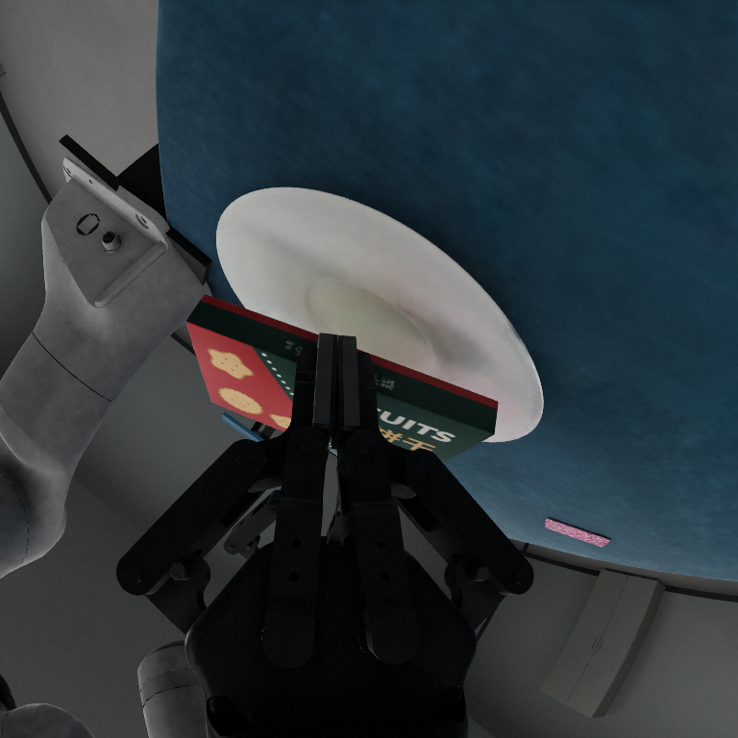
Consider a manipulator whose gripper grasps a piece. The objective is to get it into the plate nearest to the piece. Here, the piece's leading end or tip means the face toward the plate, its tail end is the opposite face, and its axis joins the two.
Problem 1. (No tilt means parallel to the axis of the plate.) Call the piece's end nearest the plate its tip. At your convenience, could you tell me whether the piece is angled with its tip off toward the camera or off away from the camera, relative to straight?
Away
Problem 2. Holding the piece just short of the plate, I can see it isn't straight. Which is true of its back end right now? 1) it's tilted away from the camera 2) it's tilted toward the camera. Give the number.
2
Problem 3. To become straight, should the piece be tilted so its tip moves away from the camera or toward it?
It should be tilted so its tip moves toward the camera.
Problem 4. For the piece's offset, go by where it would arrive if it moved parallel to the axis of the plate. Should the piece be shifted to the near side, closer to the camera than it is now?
No
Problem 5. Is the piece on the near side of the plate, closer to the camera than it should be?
Yes
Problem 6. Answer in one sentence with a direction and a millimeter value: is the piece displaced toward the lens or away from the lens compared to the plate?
It is displaced 10.9 mm toward the lens.
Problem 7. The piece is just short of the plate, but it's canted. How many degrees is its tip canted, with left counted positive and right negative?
+11°
